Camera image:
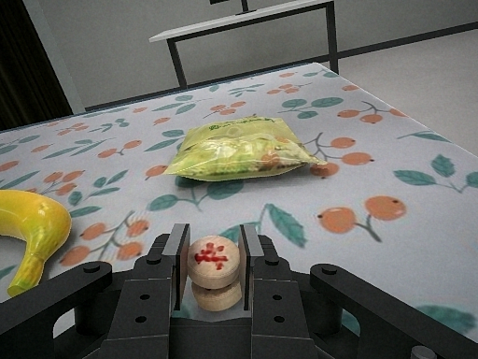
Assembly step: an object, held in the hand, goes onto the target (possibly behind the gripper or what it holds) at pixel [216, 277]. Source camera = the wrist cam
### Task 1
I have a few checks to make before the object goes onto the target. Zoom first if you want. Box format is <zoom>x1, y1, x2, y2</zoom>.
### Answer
<zoom>170, 230, 270, 330</zoom>
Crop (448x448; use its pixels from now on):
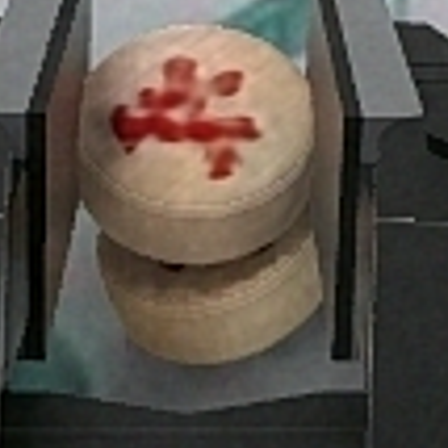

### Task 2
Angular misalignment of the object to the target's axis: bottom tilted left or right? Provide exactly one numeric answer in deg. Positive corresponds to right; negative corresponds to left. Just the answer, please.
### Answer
-12

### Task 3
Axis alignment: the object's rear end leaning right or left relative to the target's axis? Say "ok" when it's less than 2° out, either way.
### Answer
Right

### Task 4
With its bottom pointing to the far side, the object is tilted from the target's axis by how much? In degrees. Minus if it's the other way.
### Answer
+11
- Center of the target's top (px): [207, 213]
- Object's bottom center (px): [195, 170]
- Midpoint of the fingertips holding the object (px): [198, 88]
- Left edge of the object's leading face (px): [77, 195]
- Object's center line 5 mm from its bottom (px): [196, 137]
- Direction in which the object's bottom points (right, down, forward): [-0.06, 0.81, 0.58]
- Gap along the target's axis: 6.2 mm
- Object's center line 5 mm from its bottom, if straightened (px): [184, 134]
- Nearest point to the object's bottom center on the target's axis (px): [193, 169]
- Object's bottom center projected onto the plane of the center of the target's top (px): [209, 214]
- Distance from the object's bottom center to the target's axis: 0.4 mm
